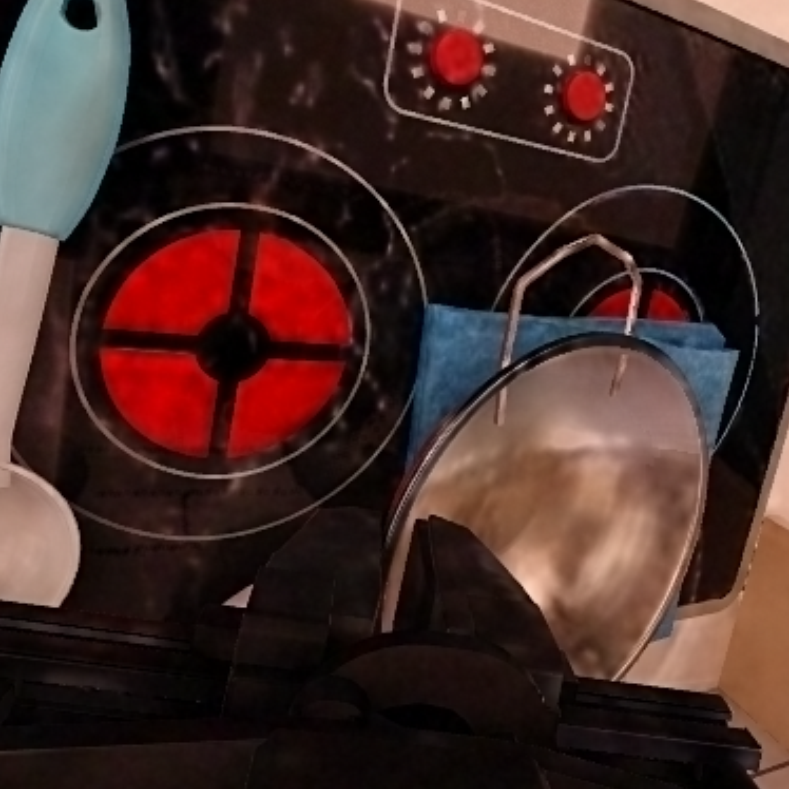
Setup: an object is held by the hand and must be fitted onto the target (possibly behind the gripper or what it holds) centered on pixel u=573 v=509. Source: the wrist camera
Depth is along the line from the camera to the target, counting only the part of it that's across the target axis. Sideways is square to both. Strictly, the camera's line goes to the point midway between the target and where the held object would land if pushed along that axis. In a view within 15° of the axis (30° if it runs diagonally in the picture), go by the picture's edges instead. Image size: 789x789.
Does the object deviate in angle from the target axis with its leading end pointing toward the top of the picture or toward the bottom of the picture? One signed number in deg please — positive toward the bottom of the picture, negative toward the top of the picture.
5.8
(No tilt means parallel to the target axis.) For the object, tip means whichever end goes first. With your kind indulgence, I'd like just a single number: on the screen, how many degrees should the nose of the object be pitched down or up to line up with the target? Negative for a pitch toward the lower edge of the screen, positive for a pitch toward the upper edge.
+5.8°
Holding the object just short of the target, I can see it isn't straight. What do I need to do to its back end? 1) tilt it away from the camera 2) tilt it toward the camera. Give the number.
2
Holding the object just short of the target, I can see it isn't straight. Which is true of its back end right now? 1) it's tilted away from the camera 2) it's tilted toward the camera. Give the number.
1
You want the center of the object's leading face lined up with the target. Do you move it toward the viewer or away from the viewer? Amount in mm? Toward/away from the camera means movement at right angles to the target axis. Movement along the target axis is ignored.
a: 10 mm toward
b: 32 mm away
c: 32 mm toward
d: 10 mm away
b
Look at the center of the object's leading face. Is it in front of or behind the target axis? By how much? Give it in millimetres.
32 mm in front
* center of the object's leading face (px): (490,496)
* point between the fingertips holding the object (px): (387,560)
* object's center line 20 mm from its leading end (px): (543,533)
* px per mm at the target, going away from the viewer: 2.5
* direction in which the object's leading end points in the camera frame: [-0.58, -0.20, 0.79]
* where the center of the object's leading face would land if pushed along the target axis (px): (480,486)
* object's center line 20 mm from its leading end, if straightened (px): (533,536)
